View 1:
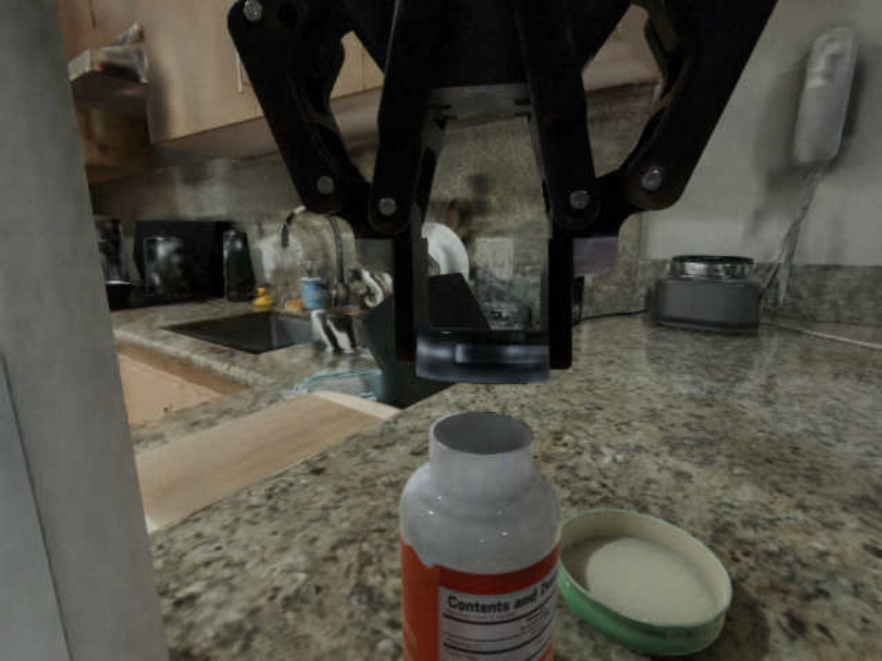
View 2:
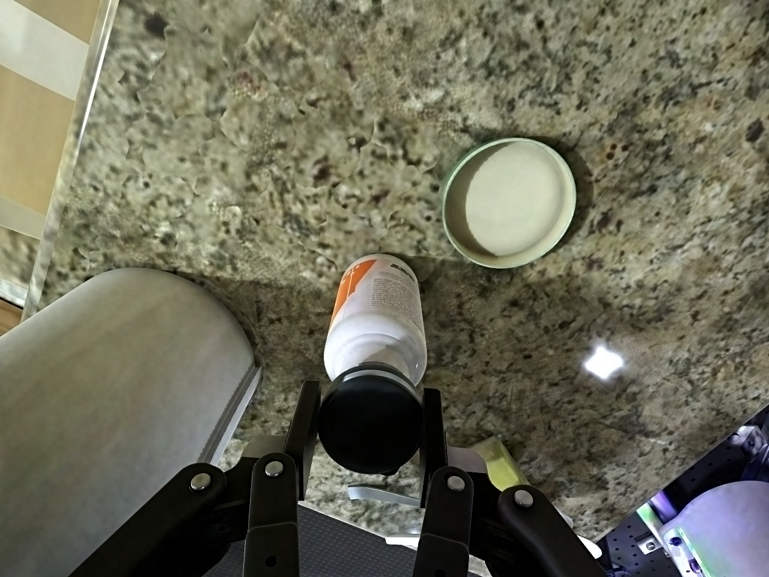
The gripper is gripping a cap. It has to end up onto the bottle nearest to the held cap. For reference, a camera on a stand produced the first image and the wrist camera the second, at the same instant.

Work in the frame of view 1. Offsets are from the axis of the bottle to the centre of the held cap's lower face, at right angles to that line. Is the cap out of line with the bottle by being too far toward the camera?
No
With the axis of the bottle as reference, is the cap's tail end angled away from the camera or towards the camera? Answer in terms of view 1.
Away
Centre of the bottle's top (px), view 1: (481, 431)
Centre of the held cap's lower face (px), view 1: (482, 376)
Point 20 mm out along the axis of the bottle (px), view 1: (482, 368)
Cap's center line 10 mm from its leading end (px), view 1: (483, 343)
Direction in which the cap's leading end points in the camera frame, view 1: [-0.02, 1.00, 0.01]
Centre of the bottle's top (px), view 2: (373, 391)
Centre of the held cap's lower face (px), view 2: (372, 410)
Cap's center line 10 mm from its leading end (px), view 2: (371, 423)
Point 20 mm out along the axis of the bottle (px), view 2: (371, 423)
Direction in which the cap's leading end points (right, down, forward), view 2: [0.01, -0.24, 0.97]
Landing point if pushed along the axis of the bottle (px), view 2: (373, 384)
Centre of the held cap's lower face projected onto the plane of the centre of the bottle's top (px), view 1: (481, 426)
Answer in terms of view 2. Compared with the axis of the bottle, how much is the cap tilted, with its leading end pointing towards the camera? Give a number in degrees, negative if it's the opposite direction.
-12
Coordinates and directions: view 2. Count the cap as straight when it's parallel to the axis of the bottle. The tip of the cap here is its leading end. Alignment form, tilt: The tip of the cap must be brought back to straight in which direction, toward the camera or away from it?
The tip must be brought back 12° toward the camera.
